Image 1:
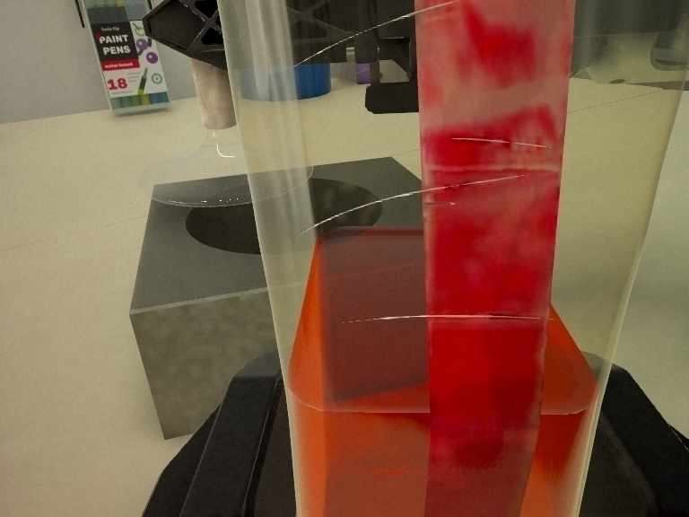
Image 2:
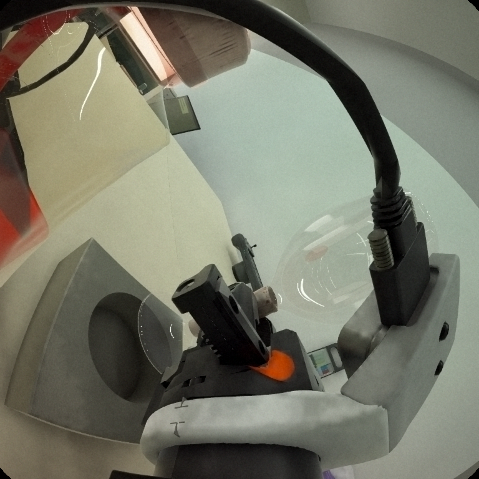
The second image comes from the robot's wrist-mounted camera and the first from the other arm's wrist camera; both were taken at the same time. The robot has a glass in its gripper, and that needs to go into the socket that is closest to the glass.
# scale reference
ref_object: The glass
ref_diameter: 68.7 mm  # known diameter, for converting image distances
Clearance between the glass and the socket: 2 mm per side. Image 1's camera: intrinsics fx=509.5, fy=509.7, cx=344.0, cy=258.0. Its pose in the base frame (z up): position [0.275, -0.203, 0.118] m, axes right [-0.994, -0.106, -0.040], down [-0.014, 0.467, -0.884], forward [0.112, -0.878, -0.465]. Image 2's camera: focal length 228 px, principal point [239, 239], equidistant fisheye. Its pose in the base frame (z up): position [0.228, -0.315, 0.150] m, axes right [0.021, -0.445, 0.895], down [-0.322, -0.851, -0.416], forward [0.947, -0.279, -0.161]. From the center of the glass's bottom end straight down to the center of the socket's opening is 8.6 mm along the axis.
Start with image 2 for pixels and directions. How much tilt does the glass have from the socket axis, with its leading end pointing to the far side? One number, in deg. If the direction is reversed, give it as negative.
+2
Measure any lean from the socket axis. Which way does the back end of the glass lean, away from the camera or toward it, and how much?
Toward the camera, 2 degrees.
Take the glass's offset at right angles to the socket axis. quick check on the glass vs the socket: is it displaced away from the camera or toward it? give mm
away from the camera, 31.5 mm
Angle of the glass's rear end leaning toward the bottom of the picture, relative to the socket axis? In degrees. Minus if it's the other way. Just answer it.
-1
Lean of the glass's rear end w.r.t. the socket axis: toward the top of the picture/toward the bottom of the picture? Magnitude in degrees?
1° up
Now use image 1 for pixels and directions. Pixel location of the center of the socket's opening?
[285, 209]
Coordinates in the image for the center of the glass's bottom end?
[228, 173]
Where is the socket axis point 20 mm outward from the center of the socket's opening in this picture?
[280, 157]
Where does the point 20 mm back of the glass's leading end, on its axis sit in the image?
[221, 123]
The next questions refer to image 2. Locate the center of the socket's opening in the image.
[136, 346]
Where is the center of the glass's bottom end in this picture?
[172, 335]
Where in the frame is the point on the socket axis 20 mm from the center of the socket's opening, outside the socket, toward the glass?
[159, 340]
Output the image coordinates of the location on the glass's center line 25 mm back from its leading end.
[200, 326]
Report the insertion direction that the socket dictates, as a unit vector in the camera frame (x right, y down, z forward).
[-0.90, 0.42, 0.16]
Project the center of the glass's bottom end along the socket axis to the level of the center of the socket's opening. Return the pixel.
[163, 338]
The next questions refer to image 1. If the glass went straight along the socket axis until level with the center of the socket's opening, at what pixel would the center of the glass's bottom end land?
[231, 193]
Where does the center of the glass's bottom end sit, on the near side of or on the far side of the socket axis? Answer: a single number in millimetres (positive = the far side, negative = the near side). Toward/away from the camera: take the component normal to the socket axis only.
+24.4
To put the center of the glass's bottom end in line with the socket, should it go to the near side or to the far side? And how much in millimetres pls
24.4 mm to the near side
